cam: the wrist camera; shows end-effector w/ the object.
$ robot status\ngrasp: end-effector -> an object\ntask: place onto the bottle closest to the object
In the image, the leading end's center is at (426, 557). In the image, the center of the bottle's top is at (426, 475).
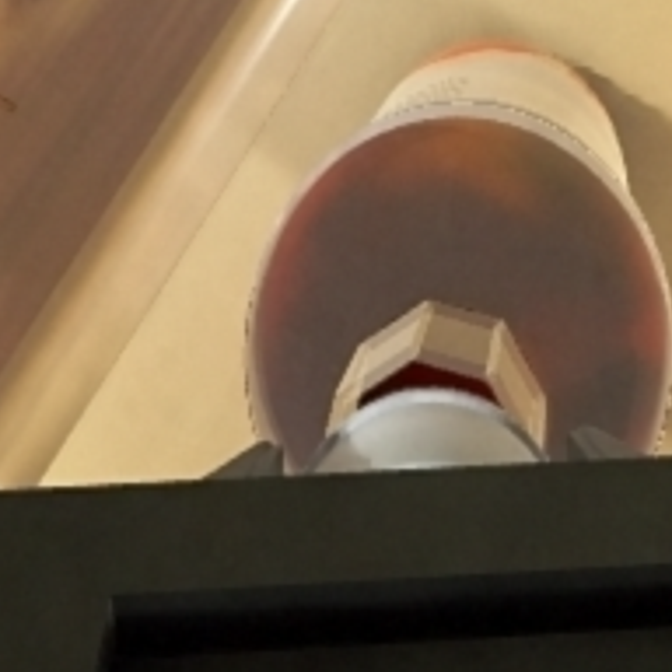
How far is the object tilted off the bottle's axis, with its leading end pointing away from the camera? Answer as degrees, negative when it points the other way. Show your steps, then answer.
If it were straight, the object would be seen about 21° from end-on
It's seen about 19° from end-on
Its rear end leans 21 - 19 = 2° toward the camera, so its leading end points away from the camera
So: 2

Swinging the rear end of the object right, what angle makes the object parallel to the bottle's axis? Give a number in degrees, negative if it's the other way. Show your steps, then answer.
Leading end at (426, 557)
10 mm back along its center line: (427, 598)
If it were straight, that would be at (417, 602)
The difference has a component of 8.9 px right
At about 10.13 px/mm, that's 8.9 / 10.13 = 0.9 mm
Its rear end leans asin(0.9 / 10) = 5° that way, so its leading end points left
So: -5

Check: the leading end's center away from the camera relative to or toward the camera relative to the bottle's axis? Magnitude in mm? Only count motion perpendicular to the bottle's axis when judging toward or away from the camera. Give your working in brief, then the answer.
Leading end at (426, 557), bottle at (426, 475)
Gap along the axis ≈ 3.6 mm
Pushed straight on, it lands at (430, 543)
Its miss has a component of 64.1 px away from the camera
Scale that way ≈ 10.47 px/mm
Offset = 64.1 / 10.47 = 6.1 mm
So: 6.1 mm away

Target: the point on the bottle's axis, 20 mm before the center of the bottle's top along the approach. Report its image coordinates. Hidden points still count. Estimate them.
(406, 554)

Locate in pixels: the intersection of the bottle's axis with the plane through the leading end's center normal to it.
(423, 487)
